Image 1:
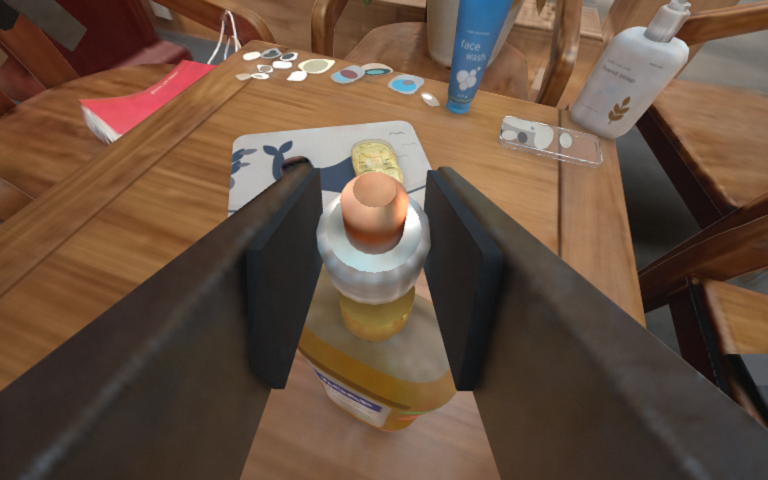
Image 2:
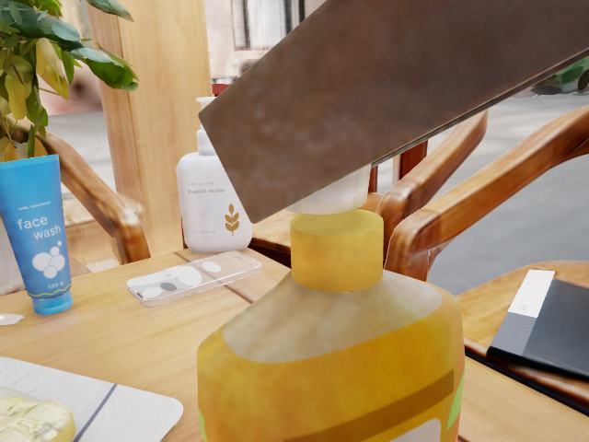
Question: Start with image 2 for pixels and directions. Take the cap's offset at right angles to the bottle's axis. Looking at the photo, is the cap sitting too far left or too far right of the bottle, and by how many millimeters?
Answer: Too far left, 7.1 mm
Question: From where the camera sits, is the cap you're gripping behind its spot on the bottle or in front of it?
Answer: Behind
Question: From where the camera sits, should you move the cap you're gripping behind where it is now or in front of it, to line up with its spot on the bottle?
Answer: In front
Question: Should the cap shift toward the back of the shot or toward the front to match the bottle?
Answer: Toward the front
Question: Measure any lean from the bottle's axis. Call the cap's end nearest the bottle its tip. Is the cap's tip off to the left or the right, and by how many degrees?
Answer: The left, 6°
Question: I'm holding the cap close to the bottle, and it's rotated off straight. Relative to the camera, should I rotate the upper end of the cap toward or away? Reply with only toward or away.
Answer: away
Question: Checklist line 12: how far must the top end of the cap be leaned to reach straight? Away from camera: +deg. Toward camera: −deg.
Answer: 5°
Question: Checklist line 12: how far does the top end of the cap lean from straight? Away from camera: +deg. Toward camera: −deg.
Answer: -5°
